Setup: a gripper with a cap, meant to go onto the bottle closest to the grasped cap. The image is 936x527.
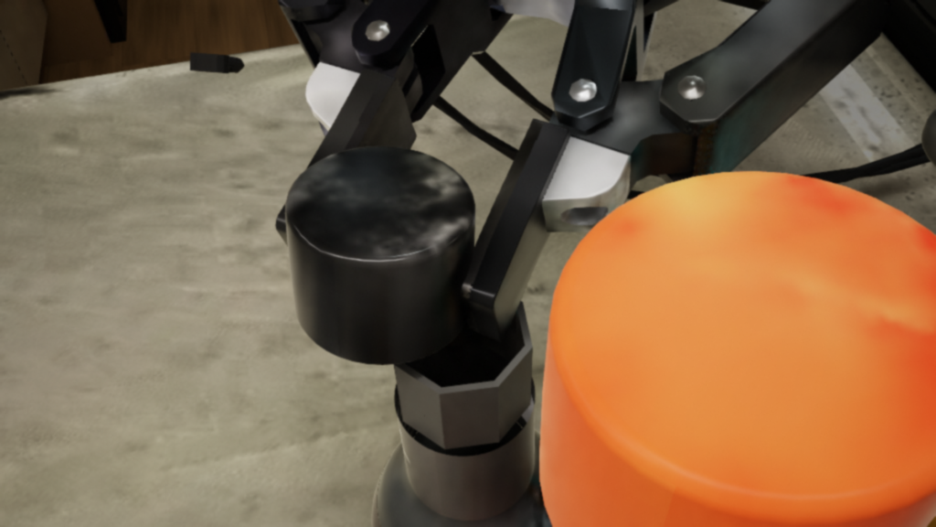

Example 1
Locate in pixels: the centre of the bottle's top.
(459, 332)
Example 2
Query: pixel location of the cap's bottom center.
(383, 299)
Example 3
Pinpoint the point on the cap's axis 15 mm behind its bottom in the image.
(382, 239)
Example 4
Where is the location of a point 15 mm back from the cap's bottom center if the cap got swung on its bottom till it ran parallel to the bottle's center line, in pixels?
(375, 247)
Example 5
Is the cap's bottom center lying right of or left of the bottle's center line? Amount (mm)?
13.7 mm left
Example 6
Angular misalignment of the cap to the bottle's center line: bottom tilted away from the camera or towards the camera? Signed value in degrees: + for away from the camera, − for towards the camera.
-7
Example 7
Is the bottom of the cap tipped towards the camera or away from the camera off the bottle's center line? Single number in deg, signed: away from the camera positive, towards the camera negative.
-7
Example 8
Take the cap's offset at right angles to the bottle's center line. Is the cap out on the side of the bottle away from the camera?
Yes
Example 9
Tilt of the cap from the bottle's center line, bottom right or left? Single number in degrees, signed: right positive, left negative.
-6
